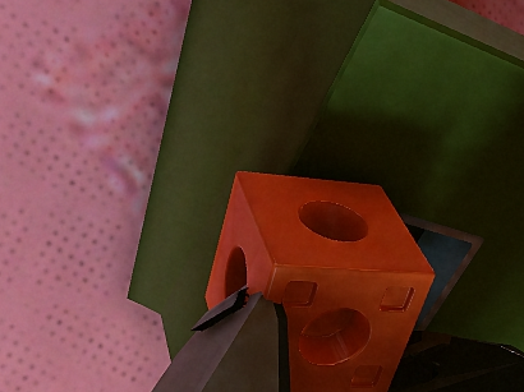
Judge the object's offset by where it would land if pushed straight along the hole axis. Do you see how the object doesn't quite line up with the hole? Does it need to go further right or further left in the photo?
It needs to go further right.
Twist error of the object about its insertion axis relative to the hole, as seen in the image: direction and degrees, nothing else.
counterclockwise 11.4°
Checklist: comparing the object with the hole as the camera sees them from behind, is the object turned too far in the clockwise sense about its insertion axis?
No
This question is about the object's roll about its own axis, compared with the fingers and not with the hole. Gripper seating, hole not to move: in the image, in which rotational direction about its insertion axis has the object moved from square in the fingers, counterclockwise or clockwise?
Counterclockwise
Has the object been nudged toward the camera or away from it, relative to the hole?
Toward it
